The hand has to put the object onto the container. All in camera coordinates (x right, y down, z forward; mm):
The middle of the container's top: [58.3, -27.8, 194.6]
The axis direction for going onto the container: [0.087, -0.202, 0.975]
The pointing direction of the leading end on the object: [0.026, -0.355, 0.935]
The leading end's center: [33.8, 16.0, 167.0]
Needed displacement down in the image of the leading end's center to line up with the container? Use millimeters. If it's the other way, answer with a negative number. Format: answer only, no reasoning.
-37

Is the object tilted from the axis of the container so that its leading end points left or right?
left

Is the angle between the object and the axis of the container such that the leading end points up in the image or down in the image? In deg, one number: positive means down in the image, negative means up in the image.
-9

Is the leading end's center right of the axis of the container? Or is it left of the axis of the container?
left
